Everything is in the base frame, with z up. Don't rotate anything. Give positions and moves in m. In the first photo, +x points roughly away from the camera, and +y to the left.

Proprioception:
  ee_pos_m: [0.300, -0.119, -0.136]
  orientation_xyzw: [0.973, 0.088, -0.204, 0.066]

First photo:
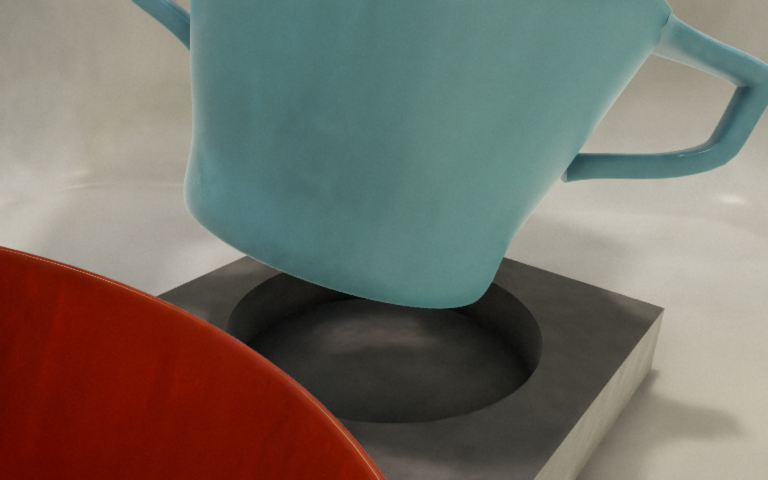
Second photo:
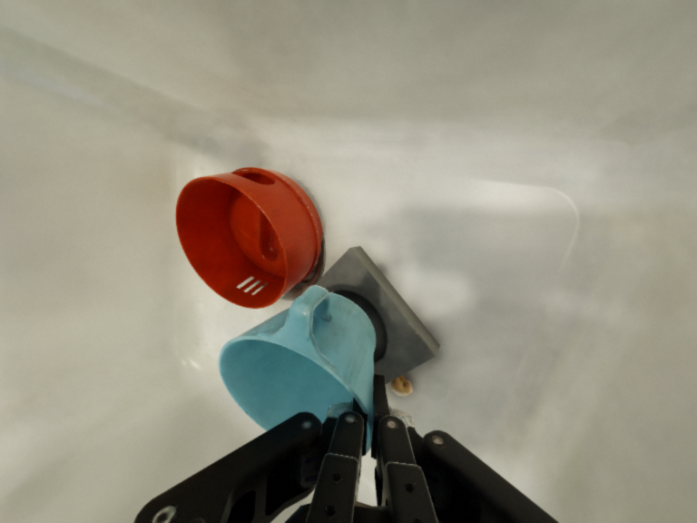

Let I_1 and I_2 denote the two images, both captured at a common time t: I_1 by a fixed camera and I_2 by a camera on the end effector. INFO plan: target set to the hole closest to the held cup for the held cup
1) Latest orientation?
[0.973, 0.088, -0.204, 0.066]
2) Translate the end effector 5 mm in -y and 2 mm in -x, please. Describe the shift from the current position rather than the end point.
[-0.002, -0.005, 0.000]
